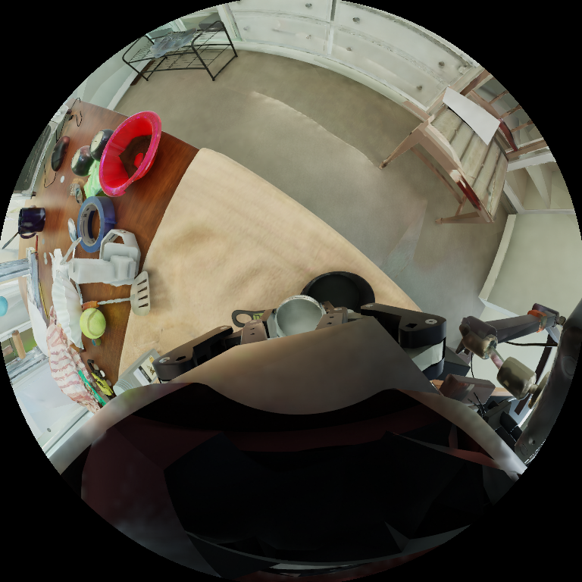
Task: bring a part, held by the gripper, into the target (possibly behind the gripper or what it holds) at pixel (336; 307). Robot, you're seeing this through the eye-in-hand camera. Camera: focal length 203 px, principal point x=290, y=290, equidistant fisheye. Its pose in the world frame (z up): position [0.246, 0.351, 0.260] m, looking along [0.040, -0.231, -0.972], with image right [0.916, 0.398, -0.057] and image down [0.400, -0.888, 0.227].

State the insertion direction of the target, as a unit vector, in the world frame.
[0.00, 0.00, -1.00]
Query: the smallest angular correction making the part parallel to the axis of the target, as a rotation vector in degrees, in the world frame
[-1, -1, 0]
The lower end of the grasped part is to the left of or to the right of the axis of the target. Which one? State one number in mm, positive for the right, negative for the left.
-37.0
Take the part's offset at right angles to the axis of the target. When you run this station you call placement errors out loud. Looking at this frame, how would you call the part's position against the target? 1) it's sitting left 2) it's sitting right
1
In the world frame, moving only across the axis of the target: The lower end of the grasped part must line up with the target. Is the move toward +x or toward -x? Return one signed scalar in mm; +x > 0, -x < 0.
40.0
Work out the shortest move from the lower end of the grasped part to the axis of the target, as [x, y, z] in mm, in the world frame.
[40.0, 9.6, 0.0]
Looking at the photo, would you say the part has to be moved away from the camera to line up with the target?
Yes
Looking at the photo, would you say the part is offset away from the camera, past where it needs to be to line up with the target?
No
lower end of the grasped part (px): x=300, y=317
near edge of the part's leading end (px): x=293, y=295
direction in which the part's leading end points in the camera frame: [0.06, -0.25, 0.97]
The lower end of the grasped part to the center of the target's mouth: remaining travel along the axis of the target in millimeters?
Hard to tell from this far: about 45 to 69 mm. A closer look would settle it.
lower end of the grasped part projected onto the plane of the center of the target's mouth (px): x=300, y=301
